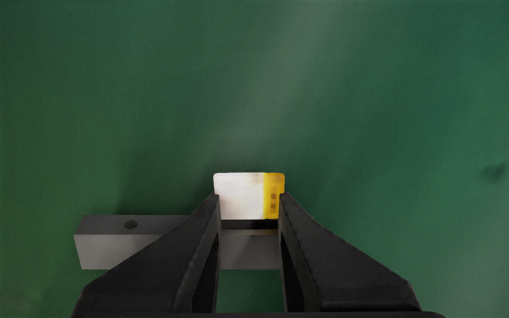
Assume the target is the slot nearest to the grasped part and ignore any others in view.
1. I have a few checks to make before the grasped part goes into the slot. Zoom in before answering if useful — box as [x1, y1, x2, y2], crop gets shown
[180, 110, 320, 250]
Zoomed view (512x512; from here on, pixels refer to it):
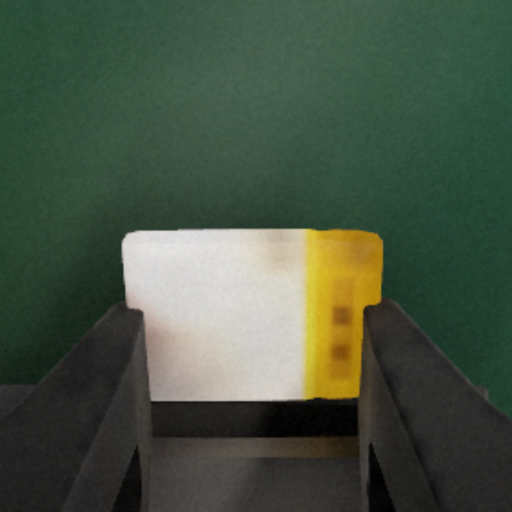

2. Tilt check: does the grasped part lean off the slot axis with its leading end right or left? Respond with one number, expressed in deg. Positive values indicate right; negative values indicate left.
1

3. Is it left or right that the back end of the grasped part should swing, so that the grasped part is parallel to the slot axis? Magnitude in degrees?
Right, 1°

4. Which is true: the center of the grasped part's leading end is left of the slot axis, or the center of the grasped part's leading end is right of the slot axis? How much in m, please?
0.000 m

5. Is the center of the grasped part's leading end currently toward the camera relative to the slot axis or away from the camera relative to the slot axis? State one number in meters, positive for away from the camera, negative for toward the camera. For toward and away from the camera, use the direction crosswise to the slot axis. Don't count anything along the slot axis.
0.000

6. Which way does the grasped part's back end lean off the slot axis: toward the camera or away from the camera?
Toward

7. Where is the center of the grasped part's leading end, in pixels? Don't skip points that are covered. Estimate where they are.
(255, 394)

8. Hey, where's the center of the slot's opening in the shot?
(250, 420)

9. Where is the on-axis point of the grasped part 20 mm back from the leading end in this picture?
(252, 250)

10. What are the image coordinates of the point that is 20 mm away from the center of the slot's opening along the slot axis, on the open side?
(251, 254)

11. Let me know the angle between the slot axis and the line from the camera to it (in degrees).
51°

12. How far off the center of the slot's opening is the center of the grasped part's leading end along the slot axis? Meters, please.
0.003 m

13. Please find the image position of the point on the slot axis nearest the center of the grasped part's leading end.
(250, 396)

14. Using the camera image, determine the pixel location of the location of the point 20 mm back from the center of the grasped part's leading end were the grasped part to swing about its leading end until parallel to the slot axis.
(256, 226)

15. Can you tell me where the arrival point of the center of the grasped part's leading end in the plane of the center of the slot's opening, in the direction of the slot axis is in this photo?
(255, 418)
